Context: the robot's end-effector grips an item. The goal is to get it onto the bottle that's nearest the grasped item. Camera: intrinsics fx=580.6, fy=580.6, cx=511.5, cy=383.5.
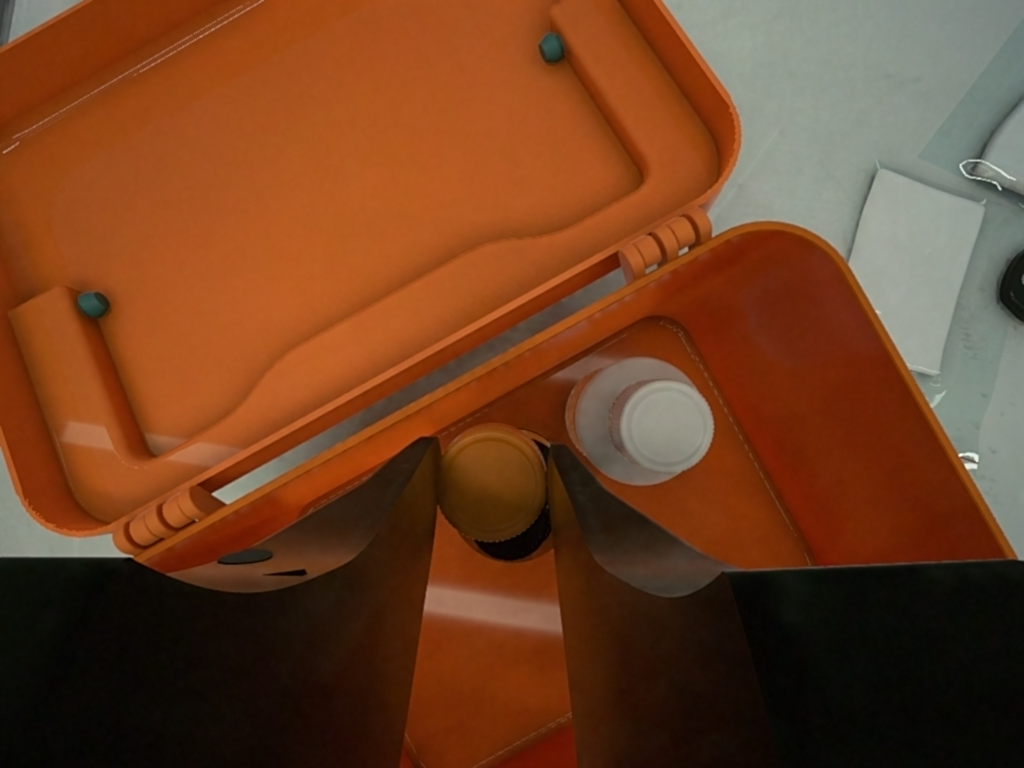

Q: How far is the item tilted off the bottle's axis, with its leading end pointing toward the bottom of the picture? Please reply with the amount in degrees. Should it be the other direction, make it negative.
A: -1
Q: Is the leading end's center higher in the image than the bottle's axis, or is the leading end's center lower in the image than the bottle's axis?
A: Higher
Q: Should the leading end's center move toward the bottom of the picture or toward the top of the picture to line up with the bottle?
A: Down
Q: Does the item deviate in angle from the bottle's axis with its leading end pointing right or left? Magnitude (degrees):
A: Left, 1 deg
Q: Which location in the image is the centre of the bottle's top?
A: (509, 520)
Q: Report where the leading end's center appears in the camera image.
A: (493, 475)
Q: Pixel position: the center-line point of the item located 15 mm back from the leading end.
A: (490, 484)
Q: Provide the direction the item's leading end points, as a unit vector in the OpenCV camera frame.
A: [0.01, 0.01, 1.00]
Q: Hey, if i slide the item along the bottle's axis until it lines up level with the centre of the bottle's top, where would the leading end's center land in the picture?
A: (495, 470)
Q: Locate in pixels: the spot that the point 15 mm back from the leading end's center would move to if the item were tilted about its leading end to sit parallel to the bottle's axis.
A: (489, 484)
